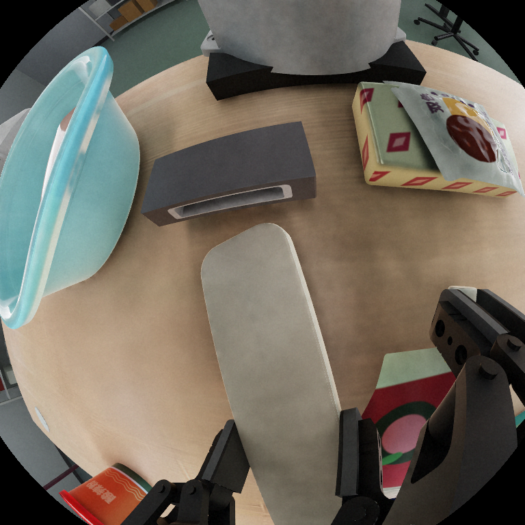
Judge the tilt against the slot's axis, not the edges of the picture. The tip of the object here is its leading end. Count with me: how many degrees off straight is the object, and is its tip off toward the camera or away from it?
3 degrees, away from the camera.
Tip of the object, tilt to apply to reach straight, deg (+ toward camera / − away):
3°
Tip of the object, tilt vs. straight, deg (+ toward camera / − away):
-3°
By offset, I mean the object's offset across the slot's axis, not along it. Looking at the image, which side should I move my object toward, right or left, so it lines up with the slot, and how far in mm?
Left, 6 mm
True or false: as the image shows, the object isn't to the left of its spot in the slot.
True
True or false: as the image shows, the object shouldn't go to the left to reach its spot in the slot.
False
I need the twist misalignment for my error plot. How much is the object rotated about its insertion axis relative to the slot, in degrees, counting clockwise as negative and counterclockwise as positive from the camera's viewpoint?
16°
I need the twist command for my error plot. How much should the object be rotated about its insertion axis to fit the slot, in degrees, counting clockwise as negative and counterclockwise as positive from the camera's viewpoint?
-16°
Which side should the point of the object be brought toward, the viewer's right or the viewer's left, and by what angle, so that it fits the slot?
The viewer's right, 11°
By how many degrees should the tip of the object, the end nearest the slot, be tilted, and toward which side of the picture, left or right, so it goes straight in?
11° to the right
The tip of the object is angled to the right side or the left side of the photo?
It is angled to the left side.
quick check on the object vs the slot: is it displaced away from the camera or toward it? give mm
away from the camera, 16 mm
